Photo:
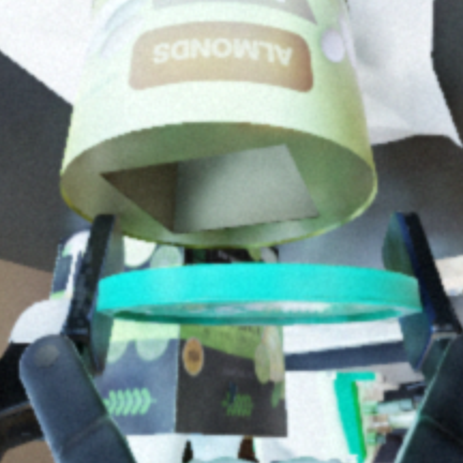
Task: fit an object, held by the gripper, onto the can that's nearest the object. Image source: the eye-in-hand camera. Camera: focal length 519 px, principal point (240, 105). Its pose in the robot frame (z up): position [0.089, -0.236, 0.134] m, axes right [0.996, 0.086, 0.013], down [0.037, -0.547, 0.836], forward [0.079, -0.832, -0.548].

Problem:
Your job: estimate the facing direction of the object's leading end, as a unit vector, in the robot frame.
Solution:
[0.00, 0.13, -0.99]
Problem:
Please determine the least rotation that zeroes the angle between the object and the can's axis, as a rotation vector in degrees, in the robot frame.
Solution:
[-7, 0, 0]
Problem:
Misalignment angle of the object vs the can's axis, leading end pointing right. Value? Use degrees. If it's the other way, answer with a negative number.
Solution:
1
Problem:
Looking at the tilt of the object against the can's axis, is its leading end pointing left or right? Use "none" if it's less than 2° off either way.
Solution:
none
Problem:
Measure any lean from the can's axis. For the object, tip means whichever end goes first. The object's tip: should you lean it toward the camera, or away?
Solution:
away
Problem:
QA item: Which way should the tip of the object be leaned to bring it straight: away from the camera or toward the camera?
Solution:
The tip should be leaned 7° away from the camera.
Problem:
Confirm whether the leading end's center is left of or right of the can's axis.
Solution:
right
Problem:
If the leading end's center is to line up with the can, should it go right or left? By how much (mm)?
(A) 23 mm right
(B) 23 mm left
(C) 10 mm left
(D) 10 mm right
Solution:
C
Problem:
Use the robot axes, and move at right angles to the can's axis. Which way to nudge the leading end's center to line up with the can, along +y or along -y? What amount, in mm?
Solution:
18 mm +y
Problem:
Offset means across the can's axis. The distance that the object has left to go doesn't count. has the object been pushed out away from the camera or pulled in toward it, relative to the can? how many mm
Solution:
pushed out away from the camera, 19 mm
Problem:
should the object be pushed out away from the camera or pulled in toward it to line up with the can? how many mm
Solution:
pulled in toward the camera, 19 mm
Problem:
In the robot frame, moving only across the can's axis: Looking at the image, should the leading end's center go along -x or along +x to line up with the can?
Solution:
-x
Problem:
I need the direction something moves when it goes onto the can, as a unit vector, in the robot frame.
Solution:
[0.00, 0.00, -1.00]
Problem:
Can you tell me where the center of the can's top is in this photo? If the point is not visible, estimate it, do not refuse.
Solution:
(220, 197)
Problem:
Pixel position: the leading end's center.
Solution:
(256, 288)
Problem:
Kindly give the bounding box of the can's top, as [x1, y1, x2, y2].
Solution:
[62, 118, 374, 246]
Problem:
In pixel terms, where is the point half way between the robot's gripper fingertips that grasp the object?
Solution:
(254, 204)
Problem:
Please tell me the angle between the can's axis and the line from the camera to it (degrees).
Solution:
67
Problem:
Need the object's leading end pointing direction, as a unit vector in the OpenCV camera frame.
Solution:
[0.00, -0.90, 0.44]
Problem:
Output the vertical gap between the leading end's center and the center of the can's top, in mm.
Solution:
19
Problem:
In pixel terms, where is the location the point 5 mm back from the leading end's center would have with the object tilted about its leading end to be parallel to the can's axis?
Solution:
(256, 307)
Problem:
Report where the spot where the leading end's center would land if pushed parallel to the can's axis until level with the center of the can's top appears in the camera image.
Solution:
(254, 222)
